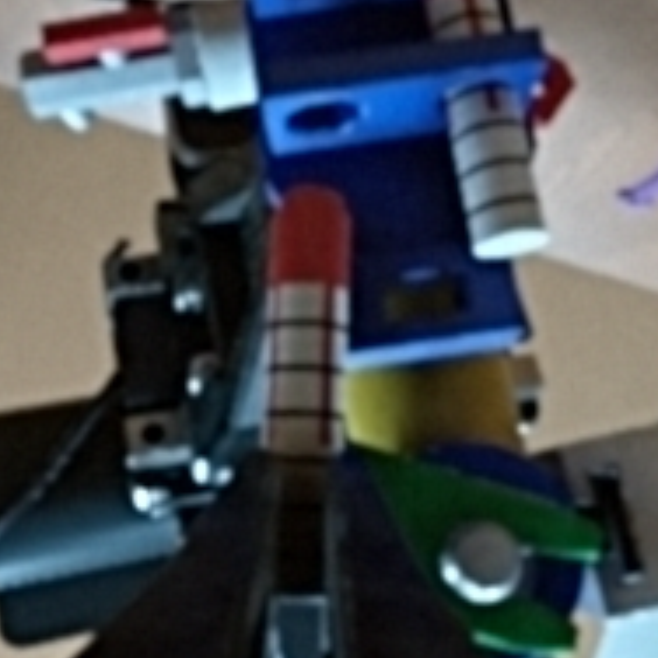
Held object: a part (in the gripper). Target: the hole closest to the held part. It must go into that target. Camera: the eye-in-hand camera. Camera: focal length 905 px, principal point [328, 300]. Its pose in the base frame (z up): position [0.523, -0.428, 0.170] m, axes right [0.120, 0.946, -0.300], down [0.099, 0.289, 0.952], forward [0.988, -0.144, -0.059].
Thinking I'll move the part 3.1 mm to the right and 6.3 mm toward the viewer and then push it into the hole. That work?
No. That move goes the wrong way. Swing the part's tail end 10 degrees to the right, pivoting on its leading end. Move the part 3.1 mm to the right and 6.3 mm away from the viewer. Then guide it straight in.

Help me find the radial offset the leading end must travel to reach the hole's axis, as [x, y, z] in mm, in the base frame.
[6.5, 2.5, -0.6]

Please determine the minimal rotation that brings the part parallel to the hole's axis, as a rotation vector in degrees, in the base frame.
[-10, 1, -1]

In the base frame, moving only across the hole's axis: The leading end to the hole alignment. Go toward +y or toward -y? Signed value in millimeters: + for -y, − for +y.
-2.5

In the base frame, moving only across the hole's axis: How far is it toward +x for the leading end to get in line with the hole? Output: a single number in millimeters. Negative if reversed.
6.5

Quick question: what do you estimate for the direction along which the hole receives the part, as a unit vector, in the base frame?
[0.10, -0.45, -0.89]
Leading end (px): [311, 194]
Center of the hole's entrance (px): [324, 118]
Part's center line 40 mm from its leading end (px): [299, 539]
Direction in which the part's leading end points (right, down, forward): [0.03, -0.98, 0.21]
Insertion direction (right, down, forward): [-0.15, -0.97, 0.21]

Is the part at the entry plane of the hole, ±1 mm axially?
No
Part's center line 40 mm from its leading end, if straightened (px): [364, 536]
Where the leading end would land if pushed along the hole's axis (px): [297, 102]
